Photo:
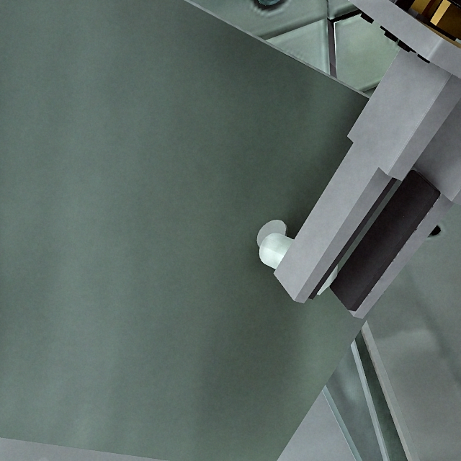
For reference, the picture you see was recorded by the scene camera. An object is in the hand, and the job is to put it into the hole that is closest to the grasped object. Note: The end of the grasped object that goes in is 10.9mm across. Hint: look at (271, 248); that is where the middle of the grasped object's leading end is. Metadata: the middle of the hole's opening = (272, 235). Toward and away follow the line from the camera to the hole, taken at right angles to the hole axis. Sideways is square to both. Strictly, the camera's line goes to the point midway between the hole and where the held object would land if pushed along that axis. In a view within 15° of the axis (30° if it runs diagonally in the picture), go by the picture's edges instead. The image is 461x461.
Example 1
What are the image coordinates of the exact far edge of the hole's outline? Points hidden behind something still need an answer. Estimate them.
(281, 244)
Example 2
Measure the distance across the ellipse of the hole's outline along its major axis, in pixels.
35 px
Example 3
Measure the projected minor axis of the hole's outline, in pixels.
26 px
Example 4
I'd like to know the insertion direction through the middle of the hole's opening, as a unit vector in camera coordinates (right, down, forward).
[-0.46, -0.47, 0.75]
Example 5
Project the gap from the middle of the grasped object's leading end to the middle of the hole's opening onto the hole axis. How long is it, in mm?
2 mm
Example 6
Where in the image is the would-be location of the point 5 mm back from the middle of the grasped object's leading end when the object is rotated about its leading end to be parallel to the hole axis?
(279, 256)
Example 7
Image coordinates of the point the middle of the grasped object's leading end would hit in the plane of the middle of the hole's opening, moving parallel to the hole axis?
(268, 245)
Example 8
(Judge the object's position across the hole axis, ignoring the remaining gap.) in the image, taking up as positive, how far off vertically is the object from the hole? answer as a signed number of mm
-3 mm
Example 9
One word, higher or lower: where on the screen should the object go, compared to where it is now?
higher
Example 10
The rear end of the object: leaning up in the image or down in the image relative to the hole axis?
Up
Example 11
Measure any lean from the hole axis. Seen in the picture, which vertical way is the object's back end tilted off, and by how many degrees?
Up, 13.2°
